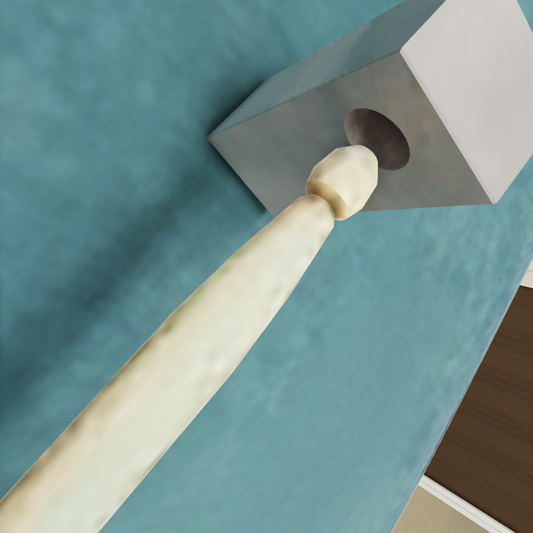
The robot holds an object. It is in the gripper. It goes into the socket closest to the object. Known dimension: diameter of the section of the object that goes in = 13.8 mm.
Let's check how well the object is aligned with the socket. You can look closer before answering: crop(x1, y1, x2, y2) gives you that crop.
crop(210, 100, 480, 370)
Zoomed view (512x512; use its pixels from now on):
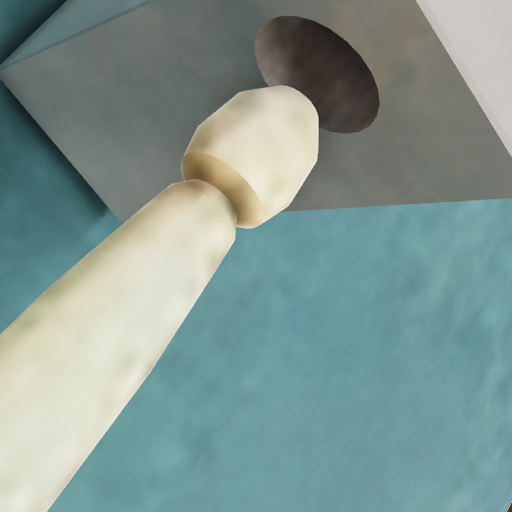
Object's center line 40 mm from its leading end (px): (86, 344)
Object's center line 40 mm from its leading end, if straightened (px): (86, 345)
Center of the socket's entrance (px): (314, 77)
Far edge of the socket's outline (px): (287, 108)
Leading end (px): (301, 99)
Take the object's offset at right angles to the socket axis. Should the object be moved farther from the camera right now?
No
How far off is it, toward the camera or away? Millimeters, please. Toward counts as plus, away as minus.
-3.5 mm
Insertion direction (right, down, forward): [0.63, -0.72, 0.29]
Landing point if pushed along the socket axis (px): (306, 93)
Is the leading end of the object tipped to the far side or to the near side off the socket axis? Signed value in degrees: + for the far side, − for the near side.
1
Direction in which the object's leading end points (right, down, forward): [0.63, -0.72, 0.30]
